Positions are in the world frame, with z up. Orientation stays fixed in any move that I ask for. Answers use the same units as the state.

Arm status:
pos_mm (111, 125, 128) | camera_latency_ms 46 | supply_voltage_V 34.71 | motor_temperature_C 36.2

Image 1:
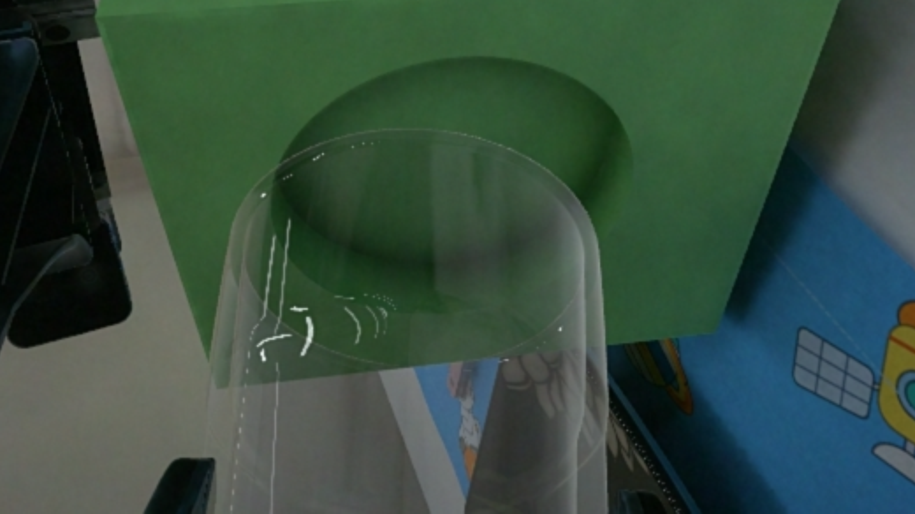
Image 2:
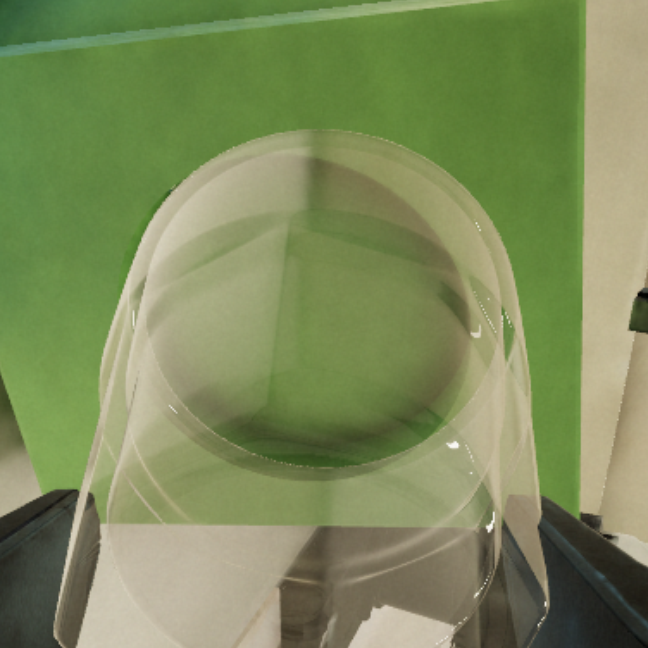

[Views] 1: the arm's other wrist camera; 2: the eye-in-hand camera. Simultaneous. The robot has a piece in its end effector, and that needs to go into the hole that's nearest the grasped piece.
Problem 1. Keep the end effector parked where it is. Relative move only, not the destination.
(0, 0, 0)
